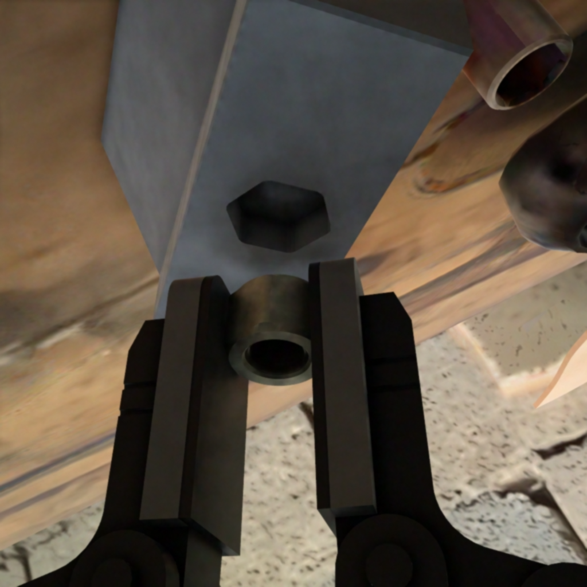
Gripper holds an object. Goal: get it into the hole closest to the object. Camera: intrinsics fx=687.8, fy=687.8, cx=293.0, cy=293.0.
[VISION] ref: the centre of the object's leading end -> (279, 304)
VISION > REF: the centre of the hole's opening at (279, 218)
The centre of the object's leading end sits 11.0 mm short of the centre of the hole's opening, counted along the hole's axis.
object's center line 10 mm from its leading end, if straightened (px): (277, 357)
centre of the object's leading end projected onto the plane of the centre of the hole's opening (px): (281, 251)

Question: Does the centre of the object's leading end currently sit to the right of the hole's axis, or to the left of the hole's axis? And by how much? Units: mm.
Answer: 0.6 mm right

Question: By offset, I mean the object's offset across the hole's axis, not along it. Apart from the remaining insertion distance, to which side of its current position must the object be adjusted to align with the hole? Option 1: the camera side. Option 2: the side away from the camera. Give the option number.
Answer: 1

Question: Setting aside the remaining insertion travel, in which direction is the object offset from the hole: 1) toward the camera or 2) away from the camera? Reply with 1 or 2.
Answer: 2

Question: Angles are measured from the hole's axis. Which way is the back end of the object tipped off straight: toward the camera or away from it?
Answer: The back end is tipped toward the camera.

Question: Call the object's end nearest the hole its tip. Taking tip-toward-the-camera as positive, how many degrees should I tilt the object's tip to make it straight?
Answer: 4 degrees
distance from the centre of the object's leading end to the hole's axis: 8.4 mm
